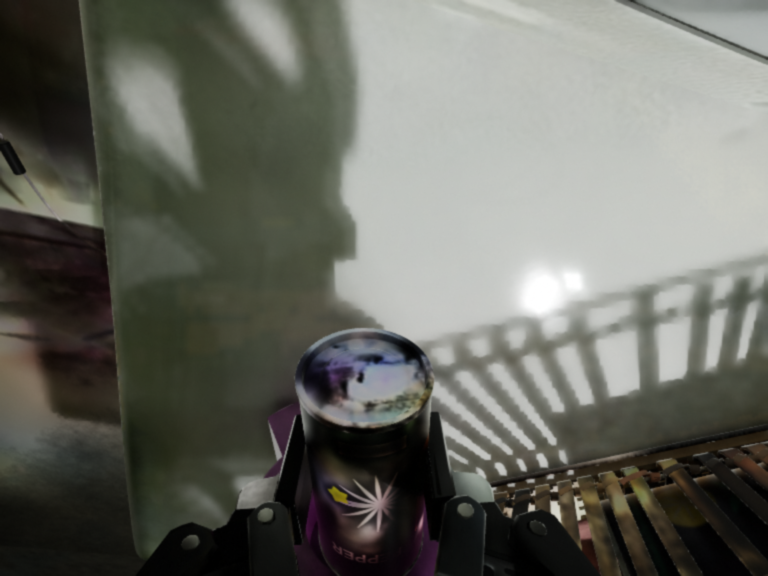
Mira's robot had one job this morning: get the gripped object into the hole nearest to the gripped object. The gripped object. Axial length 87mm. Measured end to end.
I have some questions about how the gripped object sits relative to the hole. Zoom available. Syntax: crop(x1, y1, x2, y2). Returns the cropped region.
crop(200, 276, 500, 576)
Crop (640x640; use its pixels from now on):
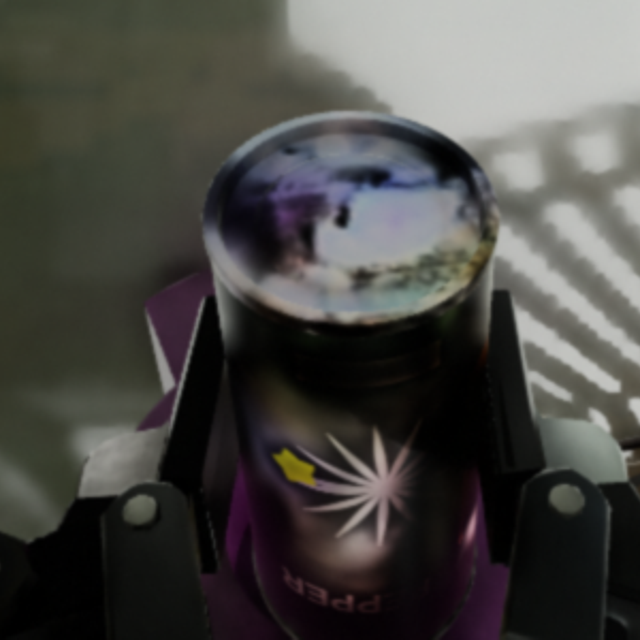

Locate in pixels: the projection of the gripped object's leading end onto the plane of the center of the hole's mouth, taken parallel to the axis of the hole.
[364, 555]

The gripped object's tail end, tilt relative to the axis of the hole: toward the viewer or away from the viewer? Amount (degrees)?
4 degrees away

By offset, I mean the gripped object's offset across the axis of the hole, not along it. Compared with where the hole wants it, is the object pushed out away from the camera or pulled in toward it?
Pulled in

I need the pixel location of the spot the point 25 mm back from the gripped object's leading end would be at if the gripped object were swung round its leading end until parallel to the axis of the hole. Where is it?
[363, 475]

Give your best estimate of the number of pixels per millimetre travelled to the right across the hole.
5.0

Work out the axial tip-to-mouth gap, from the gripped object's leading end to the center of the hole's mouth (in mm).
5

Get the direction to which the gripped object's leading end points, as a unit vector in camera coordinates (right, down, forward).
[0.01, 0.83, 0.55]

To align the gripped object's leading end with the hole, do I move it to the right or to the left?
Left

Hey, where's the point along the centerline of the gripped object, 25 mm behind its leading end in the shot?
[360, 465]

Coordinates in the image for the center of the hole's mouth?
[334, 520]

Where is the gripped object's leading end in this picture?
[364, 542]
